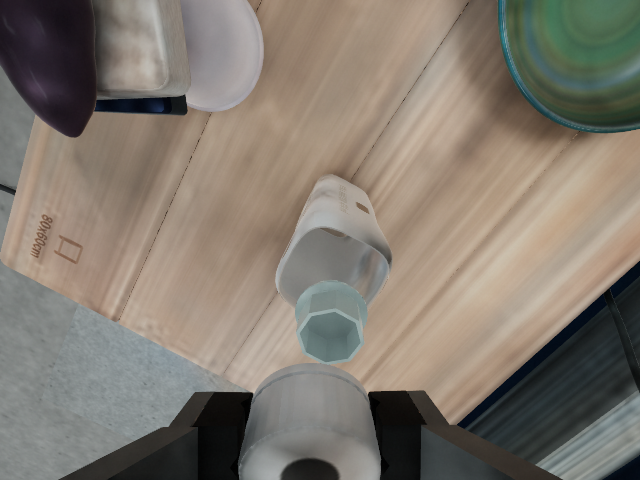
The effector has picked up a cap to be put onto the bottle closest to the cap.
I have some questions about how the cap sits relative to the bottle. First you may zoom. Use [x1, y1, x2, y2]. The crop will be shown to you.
[160, 180, 460, 480]
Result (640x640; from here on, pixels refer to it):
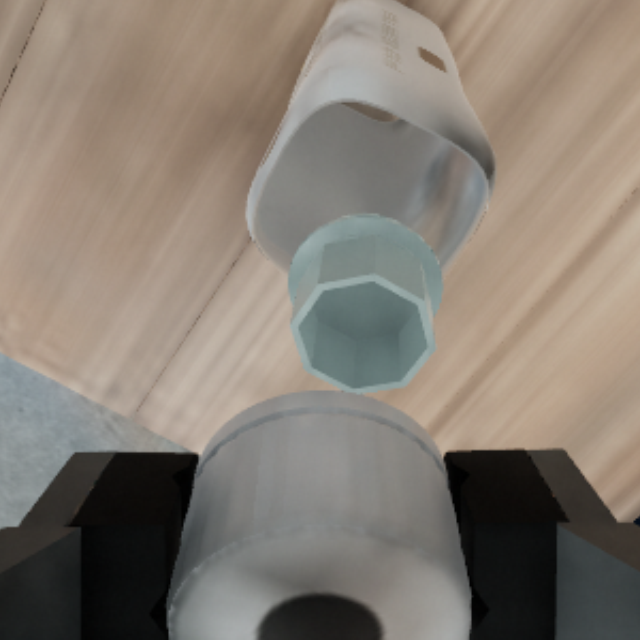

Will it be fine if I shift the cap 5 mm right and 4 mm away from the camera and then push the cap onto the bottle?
No. Tilt the cap's tail end 4° left, pivoting on its leading end. Then make that move, and push it straight on.
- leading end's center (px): [321, 486]
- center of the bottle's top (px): [362, 337]
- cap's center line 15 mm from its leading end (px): [320, 611]
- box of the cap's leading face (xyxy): [195, 387, 446, 572]
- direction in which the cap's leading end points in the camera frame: [-0.02, -0.35, 0.94]
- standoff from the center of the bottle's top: 34 mm
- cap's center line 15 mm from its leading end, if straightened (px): [309, 609]
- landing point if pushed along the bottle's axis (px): [337, 319]
